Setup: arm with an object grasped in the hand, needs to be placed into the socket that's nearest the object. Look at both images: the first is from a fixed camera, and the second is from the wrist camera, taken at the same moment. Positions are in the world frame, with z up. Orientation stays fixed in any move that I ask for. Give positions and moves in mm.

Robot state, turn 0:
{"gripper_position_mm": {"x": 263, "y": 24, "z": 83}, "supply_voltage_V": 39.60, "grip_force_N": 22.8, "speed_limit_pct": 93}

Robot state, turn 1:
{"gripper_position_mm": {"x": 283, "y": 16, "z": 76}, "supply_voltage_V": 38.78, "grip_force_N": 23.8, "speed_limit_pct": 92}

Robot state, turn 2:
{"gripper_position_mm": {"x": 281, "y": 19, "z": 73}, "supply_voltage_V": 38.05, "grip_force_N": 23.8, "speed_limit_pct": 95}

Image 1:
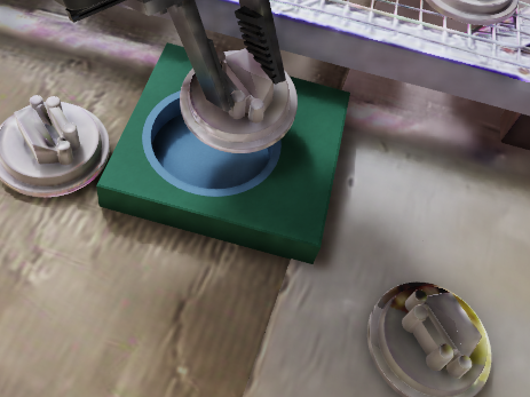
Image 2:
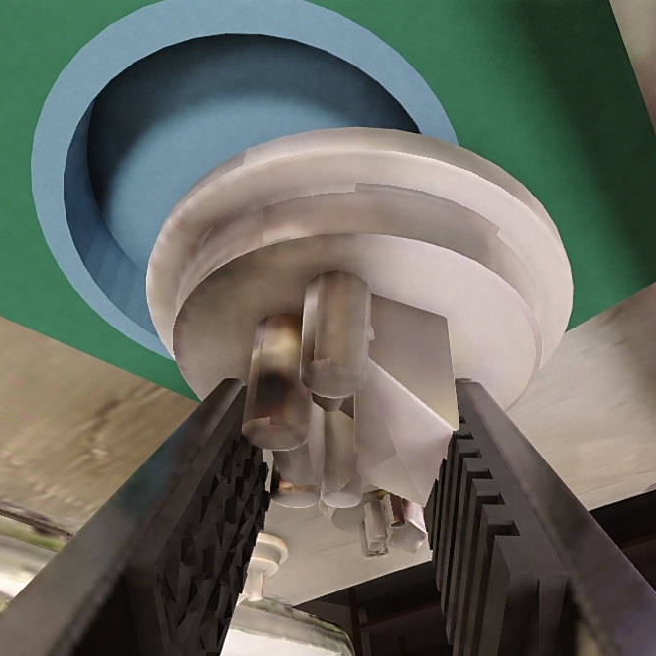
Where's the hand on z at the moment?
73
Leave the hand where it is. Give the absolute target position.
{"x": 281, "y": 19, "z": 73}
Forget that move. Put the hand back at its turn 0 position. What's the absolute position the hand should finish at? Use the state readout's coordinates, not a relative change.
{"x": 263, "y": 24, "z": 83}
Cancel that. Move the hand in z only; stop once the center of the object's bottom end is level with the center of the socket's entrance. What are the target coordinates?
{"x": 281, "y": 19, "z": 50}
